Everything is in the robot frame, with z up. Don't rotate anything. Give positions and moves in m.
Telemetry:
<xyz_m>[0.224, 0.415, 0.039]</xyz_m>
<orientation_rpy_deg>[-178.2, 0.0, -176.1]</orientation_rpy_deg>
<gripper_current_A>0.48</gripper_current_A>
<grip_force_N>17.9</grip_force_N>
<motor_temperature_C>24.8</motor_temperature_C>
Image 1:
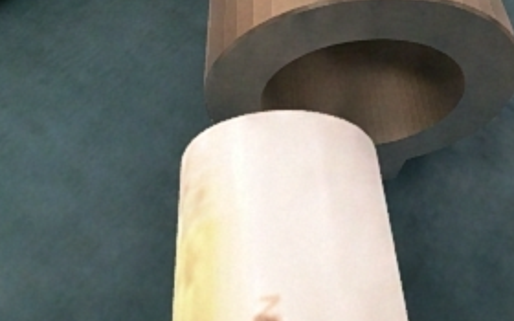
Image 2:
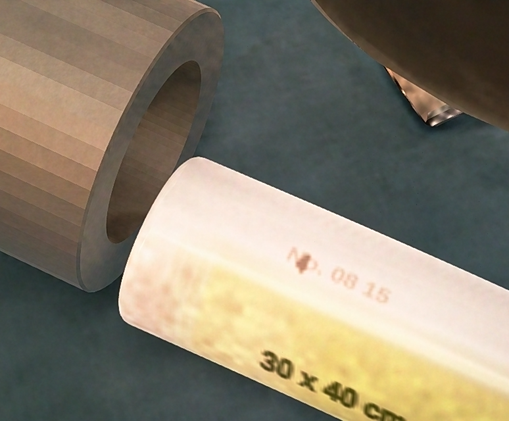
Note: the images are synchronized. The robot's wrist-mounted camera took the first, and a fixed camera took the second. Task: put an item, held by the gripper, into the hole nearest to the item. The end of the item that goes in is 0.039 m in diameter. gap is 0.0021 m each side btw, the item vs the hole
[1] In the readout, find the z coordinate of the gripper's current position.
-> 0.039
